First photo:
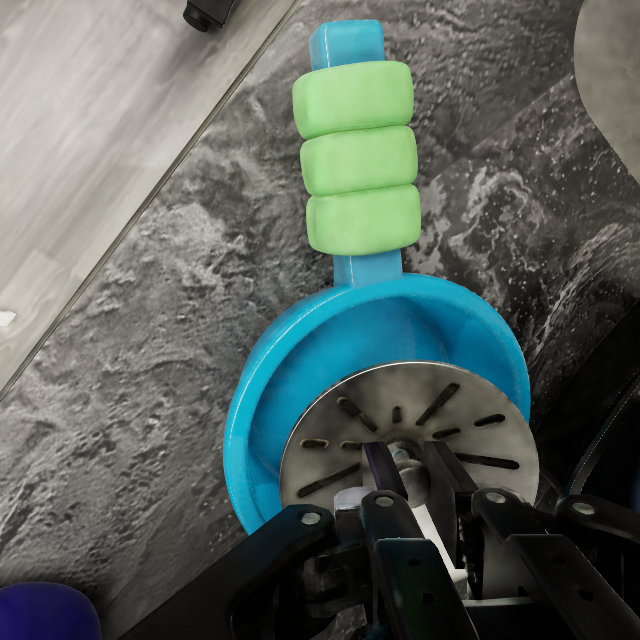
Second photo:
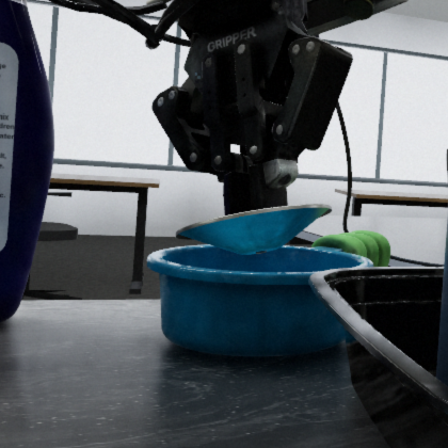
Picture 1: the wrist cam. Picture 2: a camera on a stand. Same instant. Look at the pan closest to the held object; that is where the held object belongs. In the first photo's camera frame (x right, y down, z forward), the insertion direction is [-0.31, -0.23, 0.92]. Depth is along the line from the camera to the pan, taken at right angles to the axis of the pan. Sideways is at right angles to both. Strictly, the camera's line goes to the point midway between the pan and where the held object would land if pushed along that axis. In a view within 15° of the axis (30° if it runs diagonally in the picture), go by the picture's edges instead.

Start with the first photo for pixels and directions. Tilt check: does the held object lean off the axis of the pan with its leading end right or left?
right
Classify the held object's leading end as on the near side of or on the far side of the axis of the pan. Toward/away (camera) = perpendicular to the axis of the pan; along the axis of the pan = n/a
far side
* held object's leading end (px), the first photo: (399, 454)
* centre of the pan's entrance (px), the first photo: (394, 440)
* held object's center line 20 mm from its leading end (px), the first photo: (409, 487)
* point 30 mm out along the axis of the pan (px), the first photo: (438, 486)
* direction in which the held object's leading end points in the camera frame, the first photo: [-0.01, -0.25, 0.97]
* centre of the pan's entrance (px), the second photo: (265, 257)
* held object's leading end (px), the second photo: (261, 252)
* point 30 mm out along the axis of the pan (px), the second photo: (269, 203)
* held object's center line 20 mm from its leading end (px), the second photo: (255, 217)
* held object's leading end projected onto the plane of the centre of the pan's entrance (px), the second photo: (261, 257)
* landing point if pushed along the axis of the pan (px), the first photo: (395, 451)
